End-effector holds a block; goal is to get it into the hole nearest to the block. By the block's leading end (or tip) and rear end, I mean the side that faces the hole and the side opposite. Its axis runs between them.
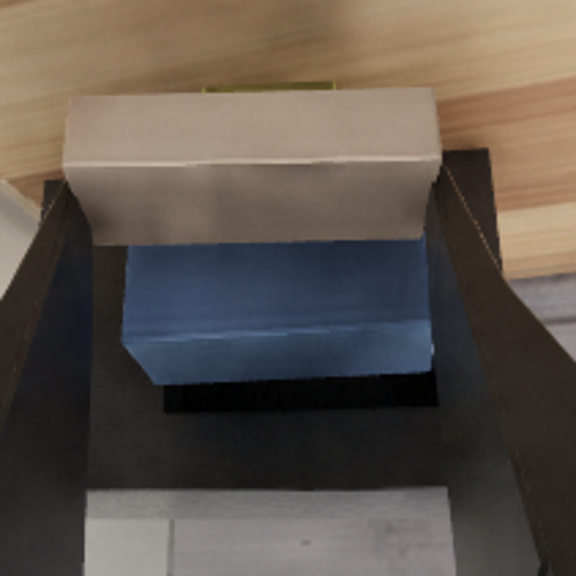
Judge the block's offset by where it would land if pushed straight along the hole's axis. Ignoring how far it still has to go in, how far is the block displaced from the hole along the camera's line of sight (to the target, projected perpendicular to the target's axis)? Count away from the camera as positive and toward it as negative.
+19 mm

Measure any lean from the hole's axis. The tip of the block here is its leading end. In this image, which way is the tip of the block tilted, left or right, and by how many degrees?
Left, 7 degrees

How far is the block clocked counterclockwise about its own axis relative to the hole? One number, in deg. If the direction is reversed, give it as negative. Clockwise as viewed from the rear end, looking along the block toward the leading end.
1
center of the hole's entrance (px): (303, 375)
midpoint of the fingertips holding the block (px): (259, 199)
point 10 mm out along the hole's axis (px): (297, 360)
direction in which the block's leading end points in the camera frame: [0.07, 0.49, 0.87]
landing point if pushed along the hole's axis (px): (286, 293)
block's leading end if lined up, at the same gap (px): (274, 304)
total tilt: 8°
